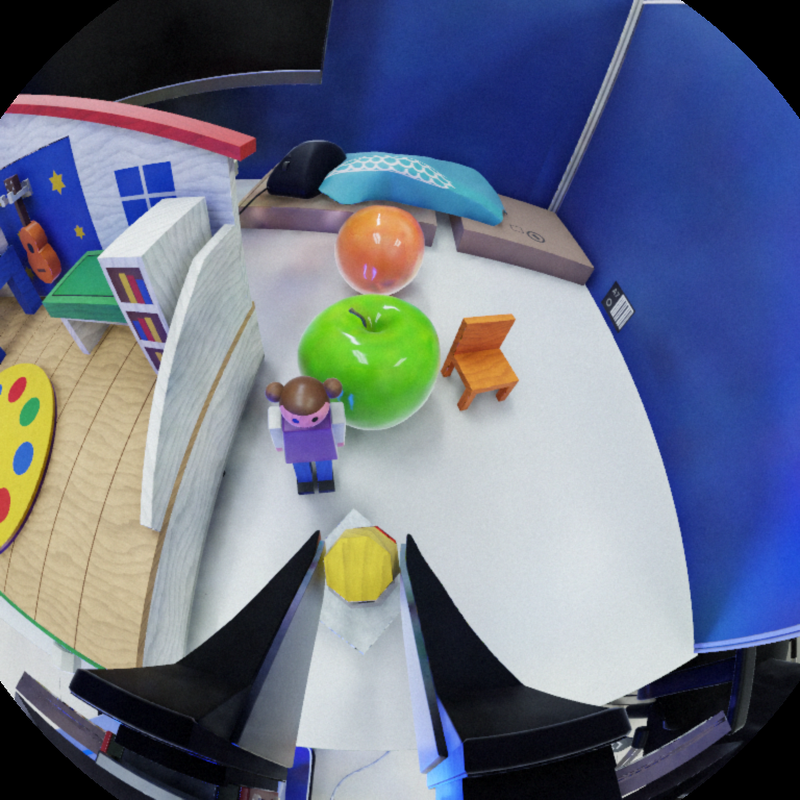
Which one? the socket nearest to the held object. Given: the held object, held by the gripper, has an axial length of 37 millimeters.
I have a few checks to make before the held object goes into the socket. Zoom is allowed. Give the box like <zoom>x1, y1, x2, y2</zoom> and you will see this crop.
<zoom>280, 460, 440, 620</zoom>
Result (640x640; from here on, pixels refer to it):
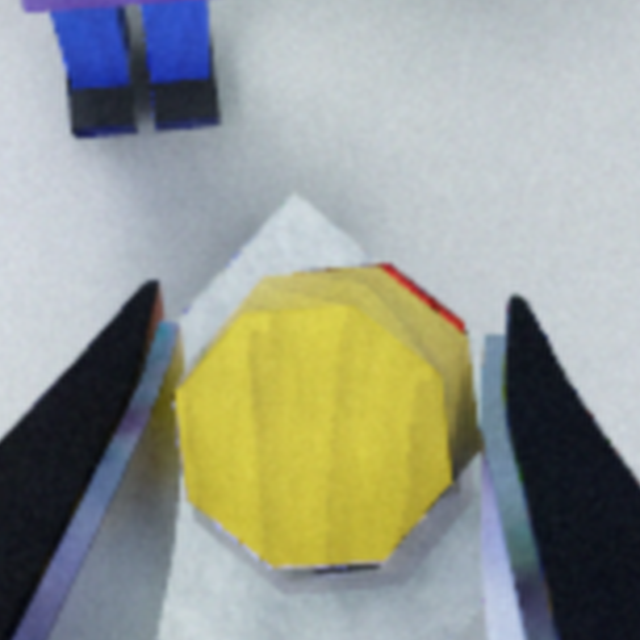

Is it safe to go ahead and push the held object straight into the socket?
No. Swing the held object's back end 8.9° right and 14.1° up in the image, pivoting on its leading end. Shift the held object 6.4 mm down in the image. Then push it straight in.
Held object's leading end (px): [356, 376]
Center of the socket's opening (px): [329, 455]
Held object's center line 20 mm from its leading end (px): [335, 406]
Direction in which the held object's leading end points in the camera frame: [-0.01, 0.33, 0.94]

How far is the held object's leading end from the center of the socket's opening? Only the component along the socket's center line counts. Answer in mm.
Unclear from nearly end-on: roughly 8 to 24 mm. A look from the side would settle it.
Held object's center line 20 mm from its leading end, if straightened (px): [377, 347]
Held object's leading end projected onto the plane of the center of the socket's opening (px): [339, 399]
